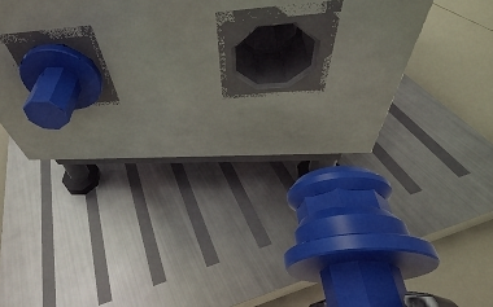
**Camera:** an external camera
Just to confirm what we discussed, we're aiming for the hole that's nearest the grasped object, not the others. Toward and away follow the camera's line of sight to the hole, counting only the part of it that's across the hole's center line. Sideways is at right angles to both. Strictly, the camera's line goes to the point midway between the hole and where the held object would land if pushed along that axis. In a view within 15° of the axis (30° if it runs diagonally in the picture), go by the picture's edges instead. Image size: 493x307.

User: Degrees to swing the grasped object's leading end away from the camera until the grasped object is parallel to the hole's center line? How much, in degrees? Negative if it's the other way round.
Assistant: +6
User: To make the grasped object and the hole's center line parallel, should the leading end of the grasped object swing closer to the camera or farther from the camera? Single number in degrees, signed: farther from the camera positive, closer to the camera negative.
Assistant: +6
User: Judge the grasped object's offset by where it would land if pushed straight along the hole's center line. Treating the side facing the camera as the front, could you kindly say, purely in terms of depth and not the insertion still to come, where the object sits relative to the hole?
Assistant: Behind it
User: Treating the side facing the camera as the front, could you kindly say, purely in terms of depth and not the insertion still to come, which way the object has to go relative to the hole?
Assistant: Toward the front
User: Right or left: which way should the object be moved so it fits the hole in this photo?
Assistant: left
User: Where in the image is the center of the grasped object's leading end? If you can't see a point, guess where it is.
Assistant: (333, 183)
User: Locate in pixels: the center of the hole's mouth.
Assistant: (273, 58)
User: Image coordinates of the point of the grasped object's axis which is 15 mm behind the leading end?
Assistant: (357, 266)
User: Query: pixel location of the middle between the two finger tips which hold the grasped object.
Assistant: (366, 296)
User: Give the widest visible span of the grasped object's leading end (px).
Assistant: 97 px
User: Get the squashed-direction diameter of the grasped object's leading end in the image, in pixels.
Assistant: 37 px
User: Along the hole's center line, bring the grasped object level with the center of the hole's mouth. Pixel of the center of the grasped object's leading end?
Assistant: (303, 73)
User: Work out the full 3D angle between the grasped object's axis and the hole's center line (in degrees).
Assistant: 6°
